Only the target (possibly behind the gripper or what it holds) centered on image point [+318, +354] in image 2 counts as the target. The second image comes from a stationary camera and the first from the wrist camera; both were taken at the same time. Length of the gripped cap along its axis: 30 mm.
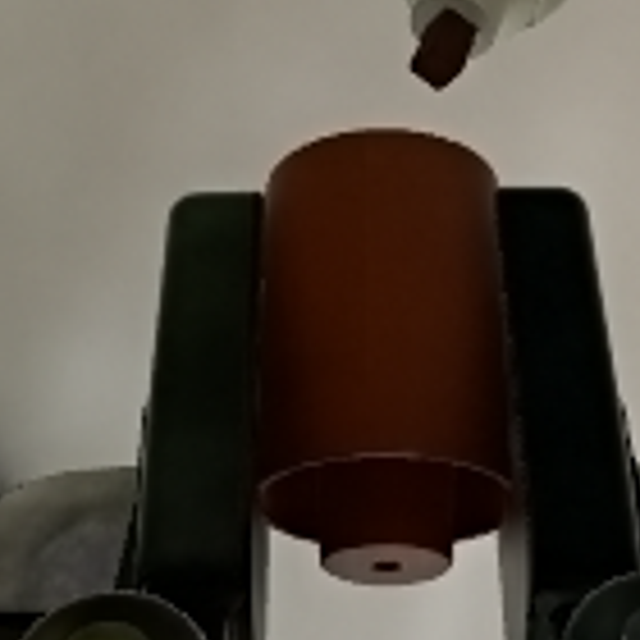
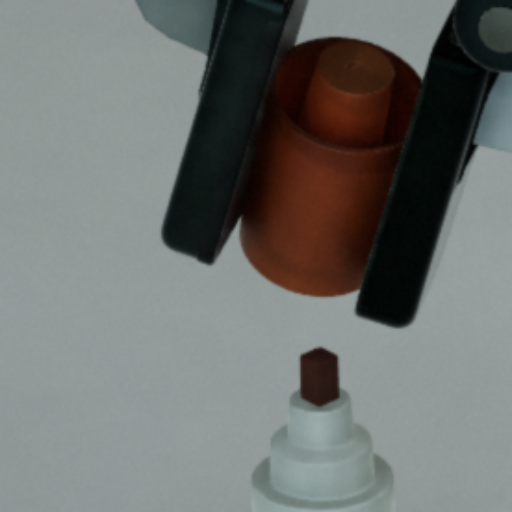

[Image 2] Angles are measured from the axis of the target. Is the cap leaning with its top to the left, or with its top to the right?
Top to the right
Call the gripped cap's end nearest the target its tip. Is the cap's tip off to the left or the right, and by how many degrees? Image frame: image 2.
The left, 10.9°
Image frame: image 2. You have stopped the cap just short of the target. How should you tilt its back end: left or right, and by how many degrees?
Left, 10.9°
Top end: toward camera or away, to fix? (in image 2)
away
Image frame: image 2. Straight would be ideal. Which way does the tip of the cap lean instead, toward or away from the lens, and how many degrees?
Away from the lens, 20.4°
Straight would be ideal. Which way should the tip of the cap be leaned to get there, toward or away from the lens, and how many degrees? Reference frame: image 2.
Toward the lens, 20.4°
